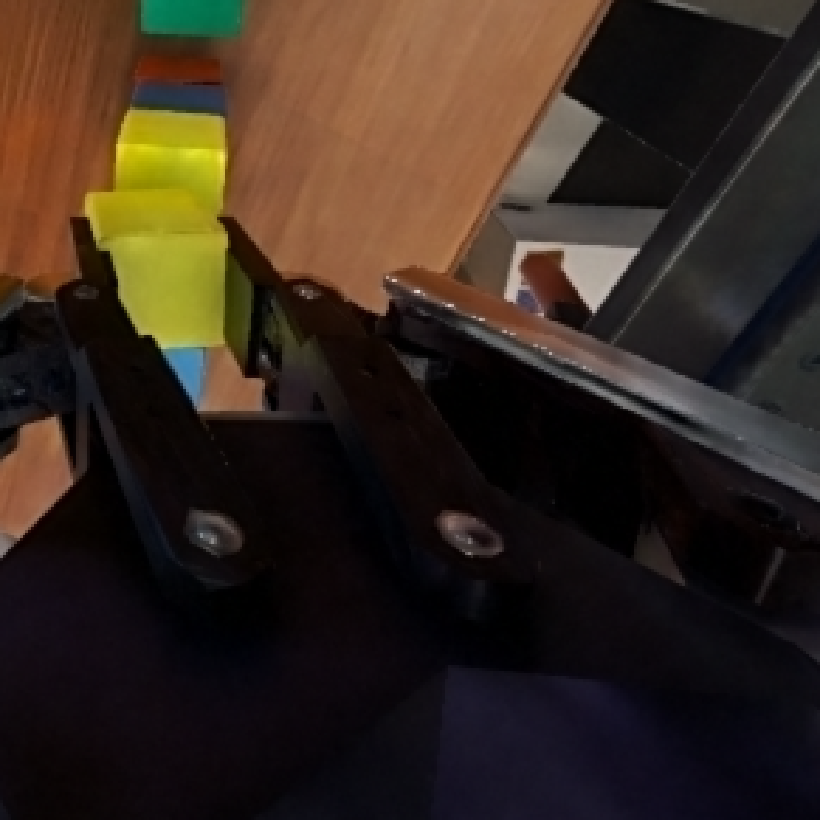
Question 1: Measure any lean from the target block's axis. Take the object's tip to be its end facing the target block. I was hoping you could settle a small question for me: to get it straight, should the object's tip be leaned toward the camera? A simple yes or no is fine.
Yes
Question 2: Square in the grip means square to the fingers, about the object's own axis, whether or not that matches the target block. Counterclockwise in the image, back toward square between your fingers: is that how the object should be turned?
No
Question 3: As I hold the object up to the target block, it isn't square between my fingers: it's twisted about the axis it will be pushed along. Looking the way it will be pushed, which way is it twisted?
Counterclockwise
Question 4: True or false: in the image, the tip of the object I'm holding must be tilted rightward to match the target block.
True
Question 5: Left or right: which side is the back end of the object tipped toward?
Right
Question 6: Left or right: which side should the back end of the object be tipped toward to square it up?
Left
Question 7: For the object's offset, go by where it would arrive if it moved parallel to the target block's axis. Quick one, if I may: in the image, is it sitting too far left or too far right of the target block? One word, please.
left
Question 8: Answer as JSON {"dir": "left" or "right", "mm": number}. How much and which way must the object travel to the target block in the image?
{"dir": "right", "mm": 6}
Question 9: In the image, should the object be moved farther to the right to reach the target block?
Yes
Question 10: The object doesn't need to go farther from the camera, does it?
Yes, it does.
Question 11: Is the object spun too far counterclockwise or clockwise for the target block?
Counterclockwise
